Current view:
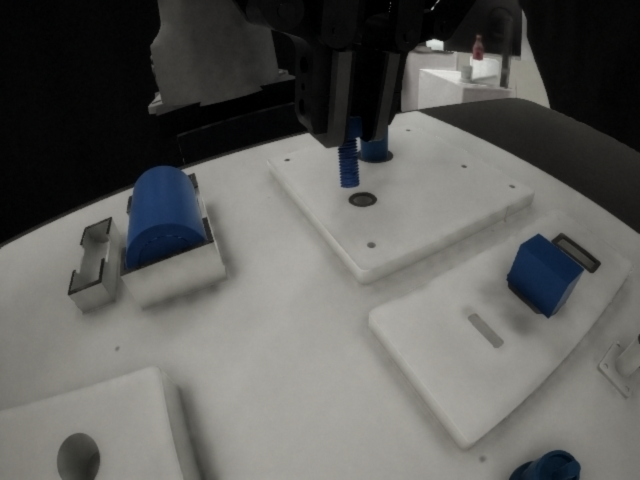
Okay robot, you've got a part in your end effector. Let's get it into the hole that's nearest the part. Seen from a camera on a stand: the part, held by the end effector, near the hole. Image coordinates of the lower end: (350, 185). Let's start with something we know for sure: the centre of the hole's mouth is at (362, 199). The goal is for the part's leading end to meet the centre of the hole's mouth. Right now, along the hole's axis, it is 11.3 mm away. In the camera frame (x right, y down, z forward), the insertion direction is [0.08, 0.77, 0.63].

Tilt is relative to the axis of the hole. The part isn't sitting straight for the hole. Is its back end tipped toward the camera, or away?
Away
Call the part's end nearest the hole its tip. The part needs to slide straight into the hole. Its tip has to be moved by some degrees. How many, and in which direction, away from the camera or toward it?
16 degrees, away from the camera.
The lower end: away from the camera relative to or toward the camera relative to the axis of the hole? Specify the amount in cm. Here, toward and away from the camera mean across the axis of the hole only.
toward, 0.70 cm
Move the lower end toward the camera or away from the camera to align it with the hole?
away
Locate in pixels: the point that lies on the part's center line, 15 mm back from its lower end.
(347, 150)
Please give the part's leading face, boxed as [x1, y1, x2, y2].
[340, 183, 359, 188]
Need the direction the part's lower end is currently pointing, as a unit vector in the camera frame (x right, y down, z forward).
[0.09, 0.92, 0.39]
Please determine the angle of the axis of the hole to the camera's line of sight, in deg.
58°
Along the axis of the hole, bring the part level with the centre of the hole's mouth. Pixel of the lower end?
(350, 207)
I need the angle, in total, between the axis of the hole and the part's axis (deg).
16°
